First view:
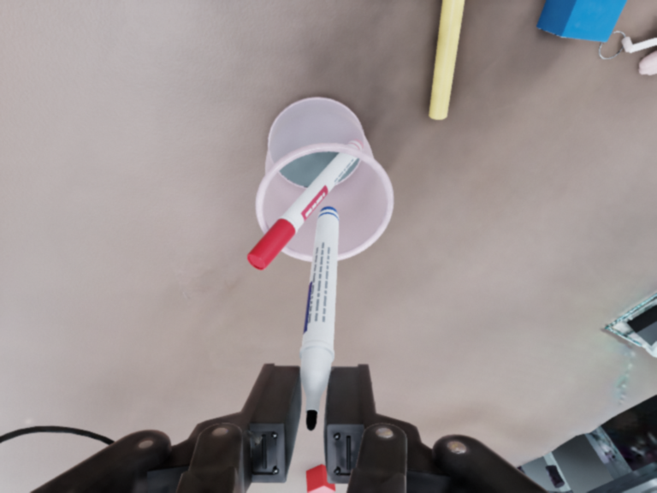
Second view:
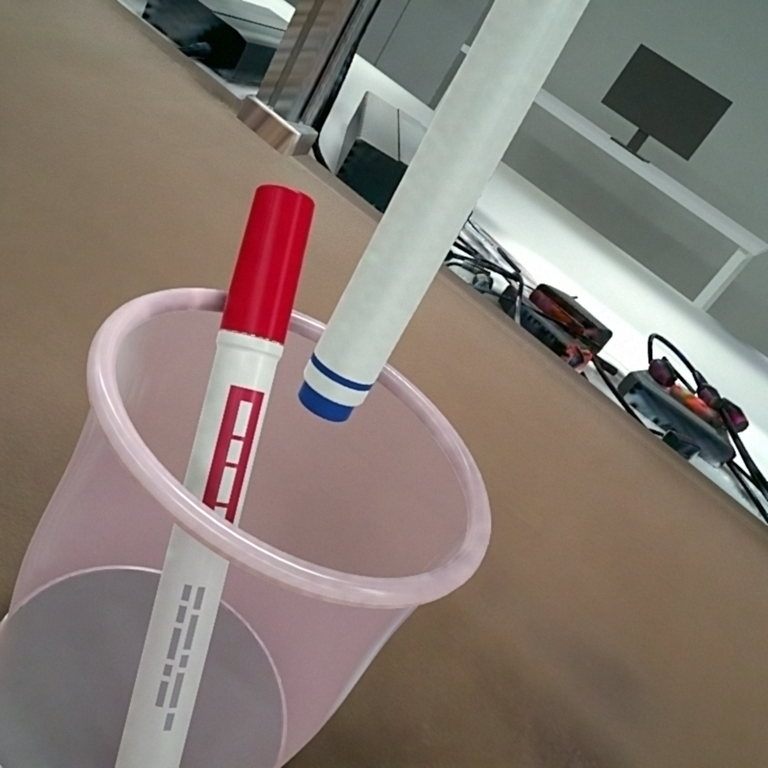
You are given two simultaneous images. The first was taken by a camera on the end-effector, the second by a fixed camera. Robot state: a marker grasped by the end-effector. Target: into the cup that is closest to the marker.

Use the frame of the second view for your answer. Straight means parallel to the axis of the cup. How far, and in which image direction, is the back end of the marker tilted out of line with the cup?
3.8° to the left
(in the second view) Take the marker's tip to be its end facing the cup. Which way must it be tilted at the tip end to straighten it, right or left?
left
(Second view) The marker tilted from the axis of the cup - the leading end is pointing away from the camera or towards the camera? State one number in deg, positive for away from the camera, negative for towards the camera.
-7.6
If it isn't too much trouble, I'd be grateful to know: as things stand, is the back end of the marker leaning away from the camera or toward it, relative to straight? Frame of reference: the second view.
Away
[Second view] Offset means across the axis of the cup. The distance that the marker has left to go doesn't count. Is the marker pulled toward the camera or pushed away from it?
pulled
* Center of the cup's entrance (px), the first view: [325, 210]
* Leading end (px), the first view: [328, 213]
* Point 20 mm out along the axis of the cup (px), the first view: [329, 228]
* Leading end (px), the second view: [322, 406]
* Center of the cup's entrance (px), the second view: [313, 416]
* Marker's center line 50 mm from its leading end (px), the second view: [444, 181]
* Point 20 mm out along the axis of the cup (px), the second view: [360, 340]
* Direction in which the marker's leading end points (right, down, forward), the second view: [-0.47, 0.83, 0.31]
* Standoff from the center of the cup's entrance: 4 mm
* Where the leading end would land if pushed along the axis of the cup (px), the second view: [313, 420]
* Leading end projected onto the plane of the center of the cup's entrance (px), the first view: [328, 210]
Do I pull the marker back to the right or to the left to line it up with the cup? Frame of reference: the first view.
left
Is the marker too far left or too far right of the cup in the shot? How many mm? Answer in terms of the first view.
Right, 1 mm
